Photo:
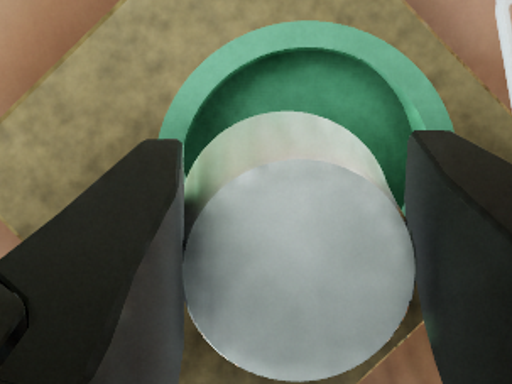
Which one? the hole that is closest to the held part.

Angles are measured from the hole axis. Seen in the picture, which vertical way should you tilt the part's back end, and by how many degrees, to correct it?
Up, 5.0°
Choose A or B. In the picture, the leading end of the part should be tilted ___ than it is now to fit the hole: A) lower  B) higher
A
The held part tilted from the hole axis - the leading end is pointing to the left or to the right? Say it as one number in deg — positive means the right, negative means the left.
-0.3
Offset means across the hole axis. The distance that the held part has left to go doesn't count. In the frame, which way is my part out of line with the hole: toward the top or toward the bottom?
bottom
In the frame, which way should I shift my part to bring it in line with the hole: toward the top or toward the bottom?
top
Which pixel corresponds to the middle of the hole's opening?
(306, 173)
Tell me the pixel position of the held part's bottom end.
(285, 213)
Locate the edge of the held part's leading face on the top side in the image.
(286, 110)
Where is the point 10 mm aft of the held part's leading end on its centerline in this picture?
(292, 243)
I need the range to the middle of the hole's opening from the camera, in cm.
11.7 cm
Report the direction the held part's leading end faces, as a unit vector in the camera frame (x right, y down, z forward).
[0.00, -0.15, 0.99]
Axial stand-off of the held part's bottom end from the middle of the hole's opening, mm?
Unclear when looking along the axis: roughly 0 to 12 mm. A look from the side would settle it.
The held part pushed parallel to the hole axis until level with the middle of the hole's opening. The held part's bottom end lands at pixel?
(282, 206)
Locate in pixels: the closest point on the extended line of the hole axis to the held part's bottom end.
(309, 179)
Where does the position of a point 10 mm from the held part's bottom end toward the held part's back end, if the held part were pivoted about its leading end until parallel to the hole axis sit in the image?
(291, 235)
